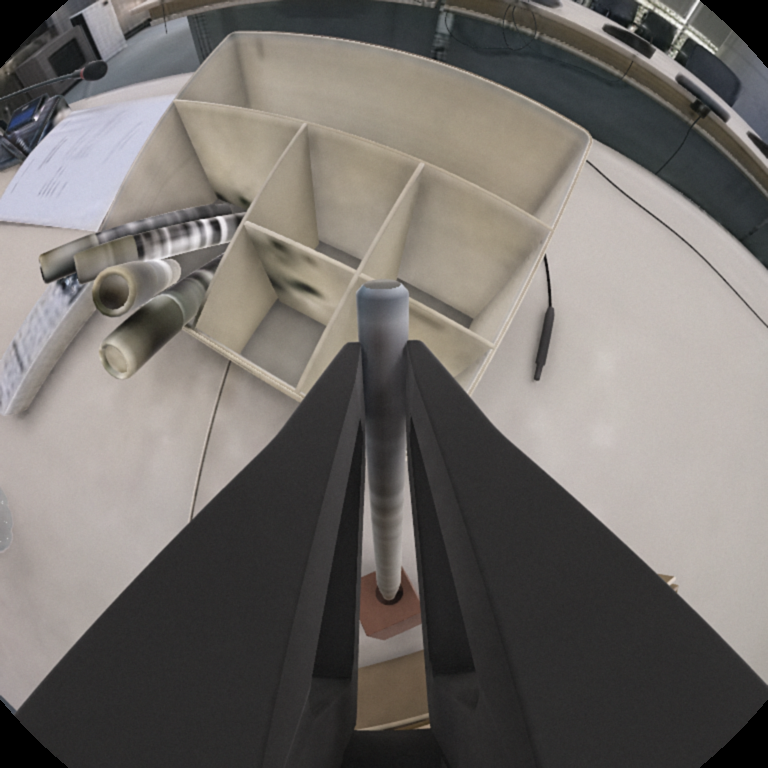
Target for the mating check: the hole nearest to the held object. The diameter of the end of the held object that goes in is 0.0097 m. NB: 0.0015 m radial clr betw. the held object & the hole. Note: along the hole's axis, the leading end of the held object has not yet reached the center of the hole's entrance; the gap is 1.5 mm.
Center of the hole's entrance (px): (389, 592)
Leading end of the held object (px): (388, 595)
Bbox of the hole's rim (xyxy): [375, 579, 403, 605]
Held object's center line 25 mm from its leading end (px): (388, 572)
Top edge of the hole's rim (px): (389, 579)
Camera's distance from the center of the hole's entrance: 16.5 cm
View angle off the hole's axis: 15°
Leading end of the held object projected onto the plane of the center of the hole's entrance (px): (389, 595)
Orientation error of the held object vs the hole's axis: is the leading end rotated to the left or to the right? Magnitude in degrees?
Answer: 10° left
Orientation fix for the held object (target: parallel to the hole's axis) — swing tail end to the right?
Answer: No
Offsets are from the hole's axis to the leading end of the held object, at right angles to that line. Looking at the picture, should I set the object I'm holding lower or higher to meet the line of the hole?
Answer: higher
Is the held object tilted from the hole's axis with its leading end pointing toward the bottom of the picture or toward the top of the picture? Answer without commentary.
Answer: Down
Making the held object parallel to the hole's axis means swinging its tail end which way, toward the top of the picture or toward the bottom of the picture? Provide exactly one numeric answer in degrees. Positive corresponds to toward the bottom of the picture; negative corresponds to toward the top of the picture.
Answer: +11
